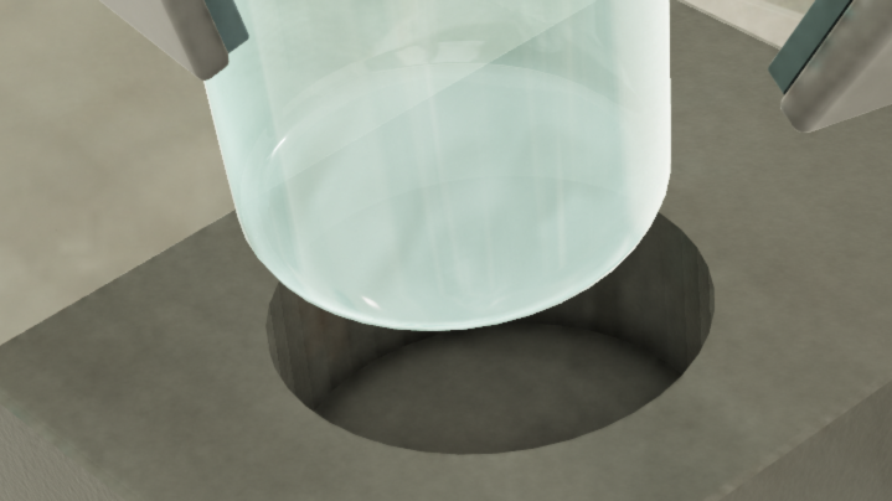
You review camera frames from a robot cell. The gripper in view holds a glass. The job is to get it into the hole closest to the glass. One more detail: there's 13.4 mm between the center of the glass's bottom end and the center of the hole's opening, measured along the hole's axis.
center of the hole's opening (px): [488, 307]
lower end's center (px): [453, 191]
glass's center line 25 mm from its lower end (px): [432, 22]
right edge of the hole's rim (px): [713, 283]
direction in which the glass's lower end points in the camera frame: [0.13, 0.72, 0.68]
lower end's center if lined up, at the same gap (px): [479, 216]
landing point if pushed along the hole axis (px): [463, 281]
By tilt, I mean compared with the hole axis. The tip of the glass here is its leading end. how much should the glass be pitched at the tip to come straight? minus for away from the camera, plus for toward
+5°
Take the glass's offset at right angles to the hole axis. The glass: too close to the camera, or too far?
Too far
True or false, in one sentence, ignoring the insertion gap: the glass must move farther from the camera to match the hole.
False, it must not move farther from the camera.
